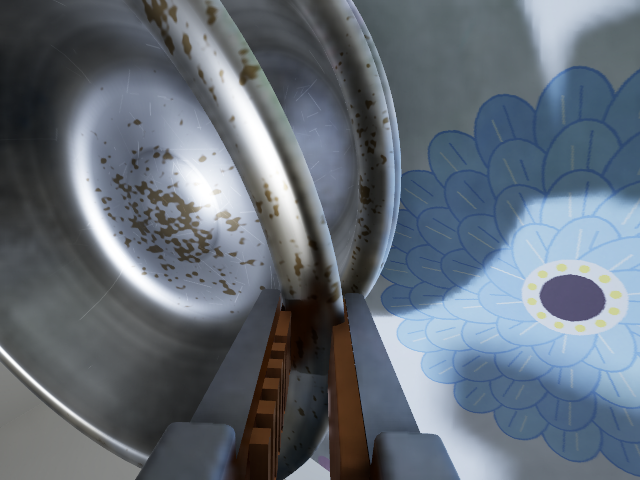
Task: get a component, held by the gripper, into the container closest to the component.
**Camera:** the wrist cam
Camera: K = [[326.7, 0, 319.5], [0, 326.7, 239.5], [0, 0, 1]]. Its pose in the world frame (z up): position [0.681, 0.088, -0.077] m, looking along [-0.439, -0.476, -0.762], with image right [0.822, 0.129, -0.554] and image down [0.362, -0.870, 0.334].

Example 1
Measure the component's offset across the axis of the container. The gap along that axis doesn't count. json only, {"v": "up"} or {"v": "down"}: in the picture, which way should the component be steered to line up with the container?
{"v": "up"}

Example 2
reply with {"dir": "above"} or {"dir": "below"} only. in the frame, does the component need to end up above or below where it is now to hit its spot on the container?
{"dir": "above"}

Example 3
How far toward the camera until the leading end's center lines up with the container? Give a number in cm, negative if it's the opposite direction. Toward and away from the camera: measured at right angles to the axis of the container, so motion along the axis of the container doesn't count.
-0.19

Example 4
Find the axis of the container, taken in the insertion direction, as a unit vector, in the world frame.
[0.00, 0.00, -1.00]

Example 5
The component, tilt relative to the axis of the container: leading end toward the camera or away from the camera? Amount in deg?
9.8° away

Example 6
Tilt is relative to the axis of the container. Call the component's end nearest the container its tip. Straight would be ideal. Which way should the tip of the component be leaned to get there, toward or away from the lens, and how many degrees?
Toward the lens, 9.8°

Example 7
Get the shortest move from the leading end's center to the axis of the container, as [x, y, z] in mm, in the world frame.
[-6.8, 9.7, 0.0]

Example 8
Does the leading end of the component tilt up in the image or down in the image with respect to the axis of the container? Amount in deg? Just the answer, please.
5.1° up
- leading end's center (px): (172, 208)
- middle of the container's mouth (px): (200, 173)
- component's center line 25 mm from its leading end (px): (119, 230)
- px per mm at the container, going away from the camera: 1.3
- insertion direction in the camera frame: [0.55, -0.33, 0.76]
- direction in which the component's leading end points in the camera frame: [0.39, -0.40, 0.83]
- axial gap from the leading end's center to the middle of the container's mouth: 2.01 cm
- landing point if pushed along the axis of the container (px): (211, 197)
